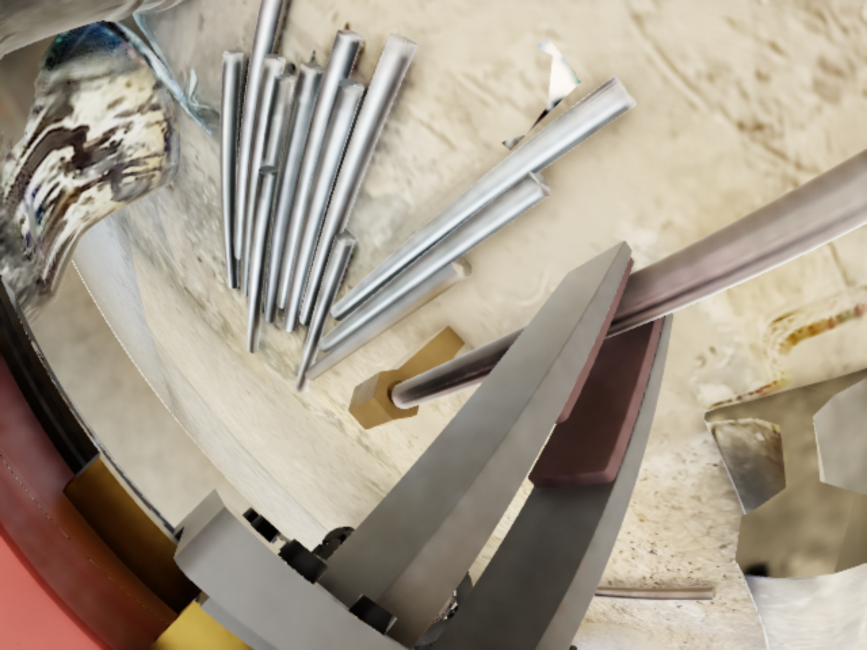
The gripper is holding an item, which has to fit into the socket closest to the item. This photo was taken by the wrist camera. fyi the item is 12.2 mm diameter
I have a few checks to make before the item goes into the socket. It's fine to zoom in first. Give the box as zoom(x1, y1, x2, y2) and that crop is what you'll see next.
zoom(370, 330, 510, 470)
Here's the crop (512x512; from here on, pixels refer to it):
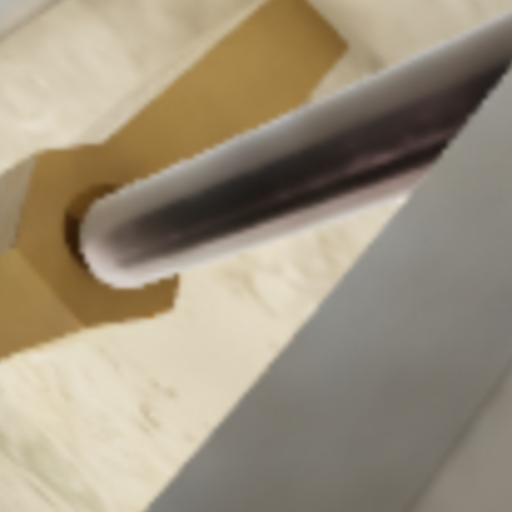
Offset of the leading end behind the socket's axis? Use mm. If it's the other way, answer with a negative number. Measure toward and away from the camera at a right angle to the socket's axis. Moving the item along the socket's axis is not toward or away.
-3
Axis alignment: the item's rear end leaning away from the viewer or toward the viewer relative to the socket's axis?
Toward
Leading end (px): (119, 241)
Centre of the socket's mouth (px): (107, 230)
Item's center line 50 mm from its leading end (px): (337, 157)
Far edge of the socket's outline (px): (145, 213)
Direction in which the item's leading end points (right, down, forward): [-0.51, 0.32, 0.80]
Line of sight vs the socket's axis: 30°
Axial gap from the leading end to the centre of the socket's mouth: 8 mm
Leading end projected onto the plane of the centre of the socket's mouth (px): (93, 253)
